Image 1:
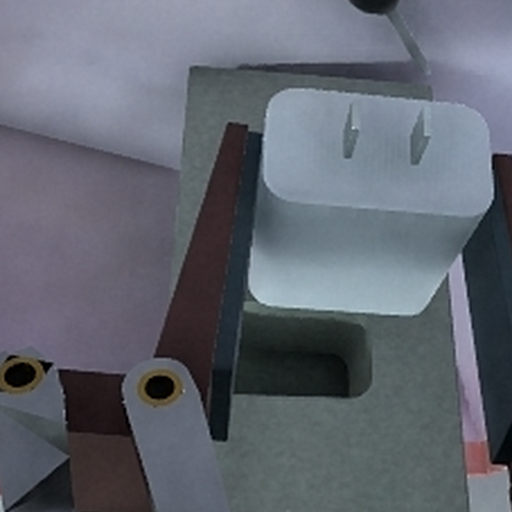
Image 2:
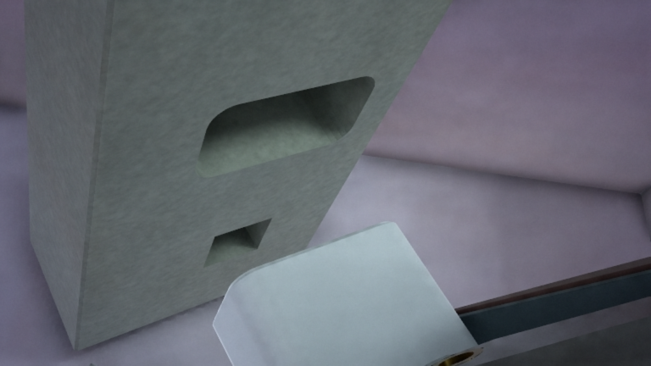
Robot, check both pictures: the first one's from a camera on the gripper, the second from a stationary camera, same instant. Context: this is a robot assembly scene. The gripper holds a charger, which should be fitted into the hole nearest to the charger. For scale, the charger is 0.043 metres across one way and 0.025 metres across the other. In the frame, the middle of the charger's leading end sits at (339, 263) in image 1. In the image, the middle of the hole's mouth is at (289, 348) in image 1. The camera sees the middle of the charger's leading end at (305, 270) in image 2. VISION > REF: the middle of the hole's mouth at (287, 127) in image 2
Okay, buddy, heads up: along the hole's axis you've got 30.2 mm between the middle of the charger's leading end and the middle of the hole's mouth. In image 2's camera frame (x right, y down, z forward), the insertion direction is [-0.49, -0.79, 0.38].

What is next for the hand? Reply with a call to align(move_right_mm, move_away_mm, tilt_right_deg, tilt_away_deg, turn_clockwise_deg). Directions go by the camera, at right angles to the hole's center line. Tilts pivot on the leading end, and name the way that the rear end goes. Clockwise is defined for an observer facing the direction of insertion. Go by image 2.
align(12.9, -4.2, -1, 1, -2)
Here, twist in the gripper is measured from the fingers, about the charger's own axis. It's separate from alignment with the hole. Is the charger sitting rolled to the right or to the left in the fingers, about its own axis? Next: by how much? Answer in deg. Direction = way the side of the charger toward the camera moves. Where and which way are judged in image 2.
left, 2°
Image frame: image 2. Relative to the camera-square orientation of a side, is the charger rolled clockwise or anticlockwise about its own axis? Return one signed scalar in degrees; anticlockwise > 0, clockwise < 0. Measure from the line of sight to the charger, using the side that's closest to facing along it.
-31
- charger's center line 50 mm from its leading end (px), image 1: (379, 150)
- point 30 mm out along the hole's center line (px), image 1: (302, 302)
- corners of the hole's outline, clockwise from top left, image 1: (208, 299), (369, 306), (373, 398), (202, 393)
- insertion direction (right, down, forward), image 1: [-0.15, 0.48, 0.86]
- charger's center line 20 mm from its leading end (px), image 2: (352, 350)
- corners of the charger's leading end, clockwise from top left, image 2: (231, 273), (402, 212), (361, 268), (205, 330)
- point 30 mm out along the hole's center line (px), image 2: (353, 233)
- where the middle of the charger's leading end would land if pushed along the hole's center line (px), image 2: (243, 162)
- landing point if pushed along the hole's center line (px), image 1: (322, 313)
